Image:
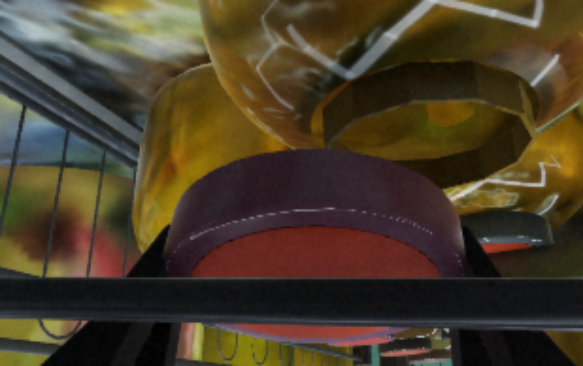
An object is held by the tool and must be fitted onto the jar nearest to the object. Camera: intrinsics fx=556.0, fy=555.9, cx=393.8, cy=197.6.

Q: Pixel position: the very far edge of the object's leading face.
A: [335, 299]
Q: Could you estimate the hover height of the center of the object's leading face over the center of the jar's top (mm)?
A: 26 mm
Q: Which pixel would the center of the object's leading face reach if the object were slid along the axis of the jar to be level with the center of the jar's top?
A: [318, 147]
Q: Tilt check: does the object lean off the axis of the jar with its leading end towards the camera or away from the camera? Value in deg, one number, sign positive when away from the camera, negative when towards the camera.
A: +14
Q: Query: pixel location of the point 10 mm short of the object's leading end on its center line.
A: [320, 273]
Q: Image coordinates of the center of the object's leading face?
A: [320, 239]
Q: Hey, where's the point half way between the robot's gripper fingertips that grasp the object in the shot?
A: [321, 238]
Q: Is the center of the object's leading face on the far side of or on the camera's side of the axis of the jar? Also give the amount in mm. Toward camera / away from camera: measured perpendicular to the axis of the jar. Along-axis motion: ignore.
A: Camera's side, 9 mm
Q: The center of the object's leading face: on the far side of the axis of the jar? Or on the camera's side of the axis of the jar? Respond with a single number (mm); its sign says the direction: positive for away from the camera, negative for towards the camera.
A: -9
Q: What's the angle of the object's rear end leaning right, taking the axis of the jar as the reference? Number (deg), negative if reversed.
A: -1
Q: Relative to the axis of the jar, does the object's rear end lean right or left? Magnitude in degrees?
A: Left, 1°
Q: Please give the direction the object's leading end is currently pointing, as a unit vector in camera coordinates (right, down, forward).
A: [-0.05, -0.81, 0.58]
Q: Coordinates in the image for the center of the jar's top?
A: [429, 154]
